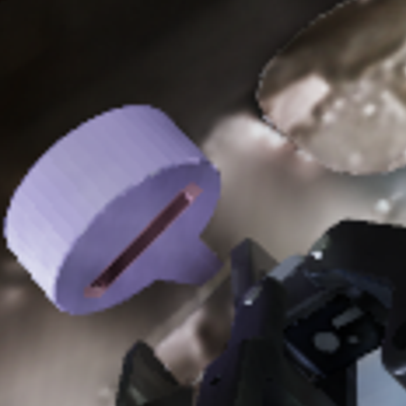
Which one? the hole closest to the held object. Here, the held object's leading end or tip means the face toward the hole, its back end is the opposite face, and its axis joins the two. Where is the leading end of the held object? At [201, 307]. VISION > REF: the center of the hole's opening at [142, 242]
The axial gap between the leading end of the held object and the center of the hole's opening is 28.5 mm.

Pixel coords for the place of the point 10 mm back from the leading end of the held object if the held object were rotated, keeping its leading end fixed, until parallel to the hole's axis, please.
[224, 333]
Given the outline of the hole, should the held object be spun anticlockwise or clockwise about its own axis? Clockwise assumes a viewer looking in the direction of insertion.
clockwise
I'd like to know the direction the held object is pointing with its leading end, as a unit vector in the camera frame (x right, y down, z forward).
[-0.61, -0.74, 0.27]
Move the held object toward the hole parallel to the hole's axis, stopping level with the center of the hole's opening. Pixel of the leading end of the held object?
[139, 237]
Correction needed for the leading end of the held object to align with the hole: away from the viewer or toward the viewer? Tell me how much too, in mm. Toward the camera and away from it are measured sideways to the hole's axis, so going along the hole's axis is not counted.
Unclear from this view: probably between 2.0 mm toward and 9.0 mm away. I'd look again from closer, or from another side.
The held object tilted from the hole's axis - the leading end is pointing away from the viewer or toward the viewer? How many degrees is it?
toward, 1 degree
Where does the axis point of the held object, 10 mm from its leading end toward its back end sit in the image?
[223, 334]
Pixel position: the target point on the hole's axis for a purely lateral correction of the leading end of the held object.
[203, 311]
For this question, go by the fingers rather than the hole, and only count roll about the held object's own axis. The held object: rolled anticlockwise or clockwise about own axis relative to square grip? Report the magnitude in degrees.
anticlockwise, 1 degree
